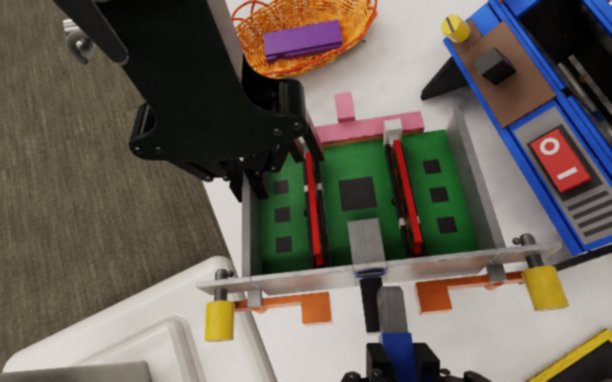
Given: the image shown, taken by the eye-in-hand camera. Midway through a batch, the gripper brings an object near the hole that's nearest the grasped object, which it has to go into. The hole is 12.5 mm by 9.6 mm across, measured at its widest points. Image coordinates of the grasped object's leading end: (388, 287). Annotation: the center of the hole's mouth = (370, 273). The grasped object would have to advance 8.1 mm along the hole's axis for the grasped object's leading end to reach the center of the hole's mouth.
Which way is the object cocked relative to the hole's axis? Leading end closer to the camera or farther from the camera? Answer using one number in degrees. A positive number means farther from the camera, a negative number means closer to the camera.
2.3
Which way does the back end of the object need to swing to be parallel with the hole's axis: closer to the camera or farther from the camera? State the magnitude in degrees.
2.3 degrees farther
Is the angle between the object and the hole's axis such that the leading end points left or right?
Right
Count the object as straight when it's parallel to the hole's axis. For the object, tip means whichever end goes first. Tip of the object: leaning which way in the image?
Right
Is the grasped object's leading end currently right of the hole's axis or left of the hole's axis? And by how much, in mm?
8.3 mm right
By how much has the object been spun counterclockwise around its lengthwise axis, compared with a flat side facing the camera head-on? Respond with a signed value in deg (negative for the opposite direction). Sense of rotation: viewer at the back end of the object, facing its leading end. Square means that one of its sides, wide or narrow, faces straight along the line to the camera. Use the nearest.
-12.3
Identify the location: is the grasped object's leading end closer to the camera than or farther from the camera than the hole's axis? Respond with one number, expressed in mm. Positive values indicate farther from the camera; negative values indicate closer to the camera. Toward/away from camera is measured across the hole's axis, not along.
2.0
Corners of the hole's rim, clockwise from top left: (357, 272), (383, 269), (382, 274), (358, 276)
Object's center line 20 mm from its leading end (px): (393, 328)
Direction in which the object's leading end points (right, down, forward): [-0.01, -0.88, 0.48]
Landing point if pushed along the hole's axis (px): (386, 272)
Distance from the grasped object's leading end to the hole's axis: 8.6 mm
